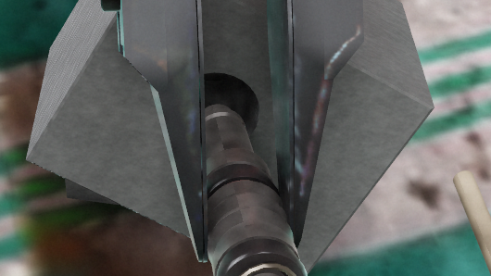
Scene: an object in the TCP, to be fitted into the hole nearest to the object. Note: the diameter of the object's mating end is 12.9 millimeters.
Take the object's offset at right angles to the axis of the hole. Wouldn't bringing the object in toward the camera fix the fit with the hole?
No
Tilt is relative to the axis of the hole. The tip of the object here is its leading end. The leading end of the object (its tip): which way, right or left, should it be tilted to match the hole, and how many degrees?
Right, 6.6°
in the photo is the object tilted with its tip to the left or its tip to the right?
left
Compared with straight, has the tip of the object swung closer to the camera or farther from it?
farther
